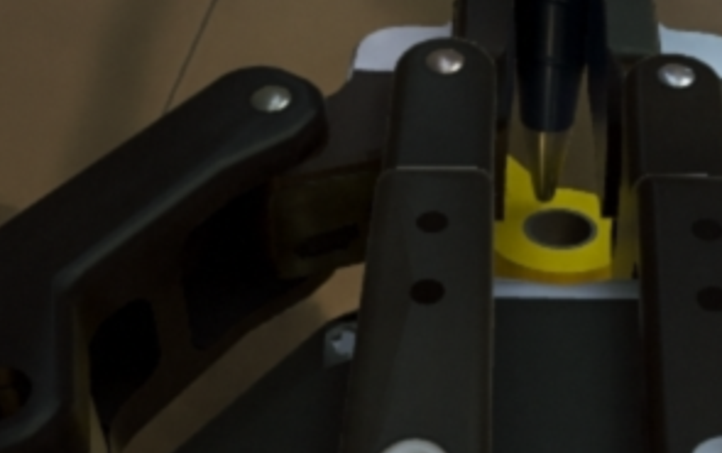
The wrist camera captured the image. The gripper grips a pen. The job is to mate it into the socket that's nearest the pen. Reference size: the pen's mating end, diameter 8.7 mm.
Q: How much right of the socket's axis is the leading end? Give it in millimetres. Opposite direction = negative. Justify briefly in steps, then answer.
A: Leading end at (544, 198), socket at (560, 228)
Gap along the axis ≈ 3.0 mm
Pushed straight in, it lands at (543, 214)
Its miss has a component of 17.7 px left
Scale that way ≈ 6.32 px/mm
Offset = 17.7 / 6.32 = 2.8 mm
Final answer: -2.8
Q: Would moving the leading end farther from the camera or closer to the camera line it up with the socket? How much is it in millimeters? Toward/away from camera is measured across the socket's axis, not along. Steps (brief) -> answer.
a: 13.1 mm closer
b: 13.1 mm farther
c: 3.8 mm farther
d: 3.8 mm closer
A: Leading end at (544, 198), socket at (560, 228)
Gap along the axis ≈ 3.0 mm
Pushed straight in, it lands at (543, 214)
Its miss has a component of 13.2 px farther from the camera
Scale that way ≈ 3.45 px/mm
Offset = 13.2 / 3.45 = 3.8 mm
Final answer: d
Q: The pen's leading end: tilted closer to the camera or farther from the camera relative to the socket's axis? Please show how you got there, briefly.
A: If it were straight, the pen would be seen about 58° from end-on
It's seen about 54° from end-on
Its tail end leans 58 - 54 = 4° closer to the camera, so its leading end points farther from the camera
Final answer: farther
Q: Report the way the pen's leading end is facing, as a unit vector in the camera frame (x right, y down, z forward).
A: [-0.06, 0.81, 0.59]
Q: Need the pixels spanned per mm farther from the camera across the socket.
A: 3.5
